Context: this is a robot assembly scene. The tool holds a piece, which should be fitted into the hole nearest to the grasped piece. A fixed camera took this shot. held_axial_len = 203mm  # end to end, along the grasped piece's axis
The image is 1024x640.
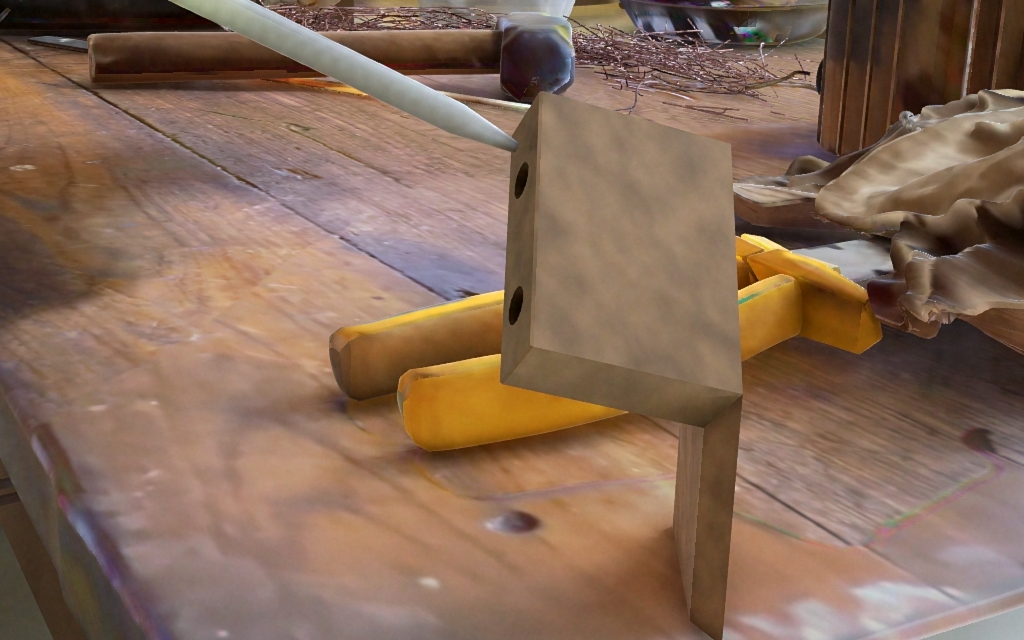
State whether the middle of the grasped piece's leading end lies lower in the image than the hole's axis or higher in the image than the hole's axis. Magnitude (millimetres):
higher, 5.3 mm
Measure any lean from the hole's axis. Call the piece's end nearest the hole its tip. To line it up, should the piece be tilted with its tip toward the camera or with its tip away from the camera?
Tilt it 4° with its tip toward the camera.
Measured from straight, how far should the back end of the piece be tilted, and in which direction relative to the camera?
4°, away from the camera
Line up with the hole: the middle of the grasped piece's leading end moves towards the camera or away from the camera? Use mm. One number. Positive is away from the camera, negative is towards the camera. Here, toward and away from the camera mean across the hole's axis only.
0.2
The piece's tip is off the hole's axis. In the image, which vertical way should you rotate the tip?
Up
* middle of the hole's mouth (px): [521, 180]
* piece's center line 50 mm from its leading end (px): [253, 20]
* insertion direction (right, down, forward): [0.93, 0.22, 0.29]
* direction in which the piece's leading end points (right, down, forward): [0.85, 0.37, 0.36]
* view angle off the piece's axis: 71°
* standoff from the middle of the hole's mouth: 2.5 mm
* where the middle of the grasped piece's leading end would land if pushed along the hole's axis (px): [529, 151]
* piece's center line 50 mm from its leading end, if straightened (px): [233, 72]
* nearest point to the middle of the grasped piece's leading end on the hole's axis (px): [508, 176]
